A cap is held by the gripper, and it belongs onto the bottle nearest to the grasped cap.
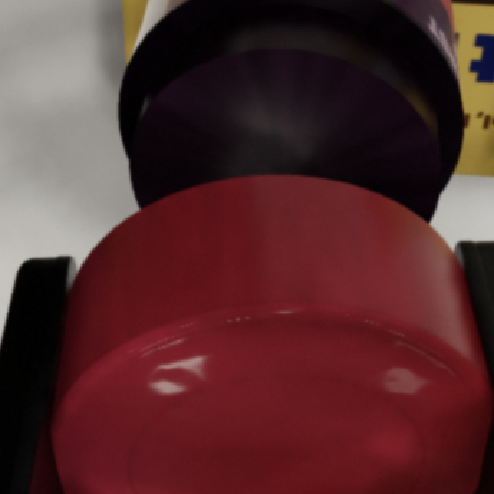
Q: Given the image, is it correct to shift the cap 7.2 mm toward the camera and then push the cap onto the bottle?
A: No. Tilt the cap's back end 7° left, pivoting on its leading end. Then make that move, and push it straight on.
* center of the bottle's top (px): x=284, y=182
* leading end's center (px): x=269, y=325
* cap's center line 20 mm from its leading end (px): x=277, y=463
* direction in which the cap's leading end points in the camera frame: [-0.06, -0.65, 0.76]
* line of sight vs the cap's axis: 48°
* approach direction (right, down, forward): [0.06, -0.63, 0.78]
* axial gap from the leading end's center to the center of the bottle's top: 19.4 mm
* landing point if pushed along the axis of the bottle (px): x=280, y=222
